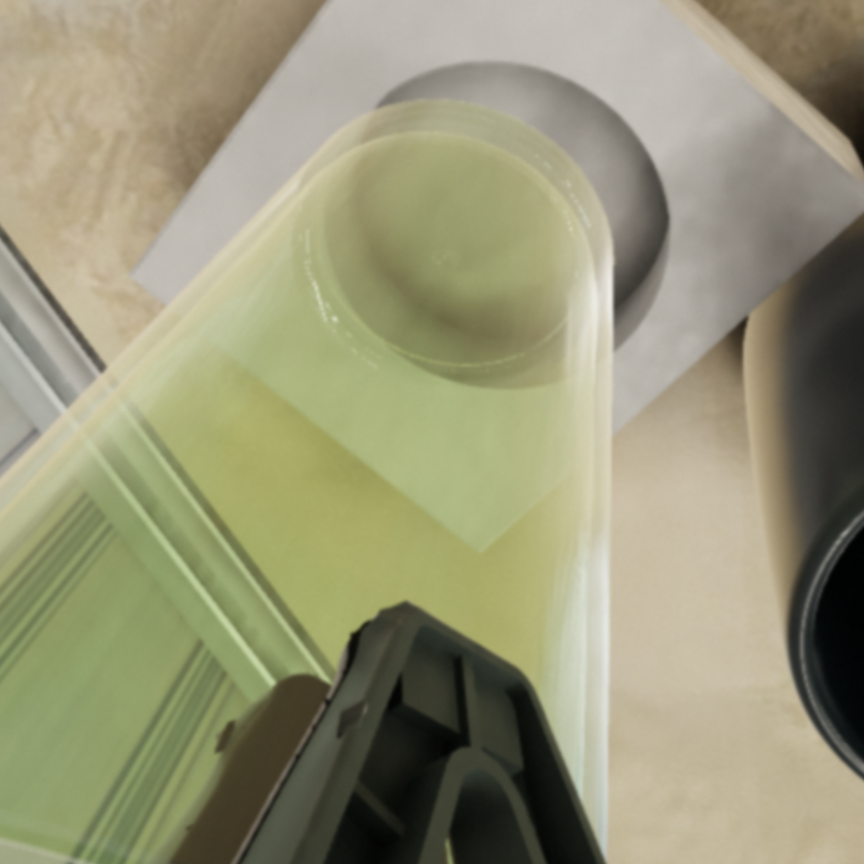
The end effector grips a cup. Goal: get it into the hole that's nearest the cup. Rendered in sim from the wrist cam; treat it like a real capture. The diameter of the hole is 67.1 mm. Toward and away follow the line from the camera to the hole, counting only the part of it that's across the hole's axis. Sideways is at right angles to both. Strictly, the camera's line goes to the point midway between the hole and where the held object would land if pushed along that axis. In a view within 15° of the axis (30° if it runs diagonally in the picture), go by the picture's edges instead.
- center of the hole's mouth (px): (492, 235)
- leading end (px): (450, 249)
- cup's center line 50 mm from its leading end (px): (381, 415)
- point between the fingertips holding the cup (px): (400, 677)
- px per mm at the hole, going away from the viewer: 4.8
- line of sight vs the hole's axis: 23°
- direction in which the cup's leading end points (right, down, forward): [0.21, -0.54, 0.82]
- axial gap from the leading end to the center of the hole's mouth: 7 mm
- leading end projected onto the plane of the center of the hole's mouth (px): (457, 236)
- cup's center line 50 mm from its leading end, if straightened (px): (384, 374)
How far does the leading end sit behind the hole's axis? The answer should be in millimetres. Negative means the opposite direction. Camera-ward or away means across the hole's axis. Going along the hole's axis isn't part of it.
3
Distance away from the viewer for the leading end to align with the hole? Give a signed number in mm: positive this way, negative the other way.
-3
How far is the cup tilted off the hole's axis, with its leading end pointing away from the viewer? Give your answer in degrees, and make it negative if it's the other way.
-8
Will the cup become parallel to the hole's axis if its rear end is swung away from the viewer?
no
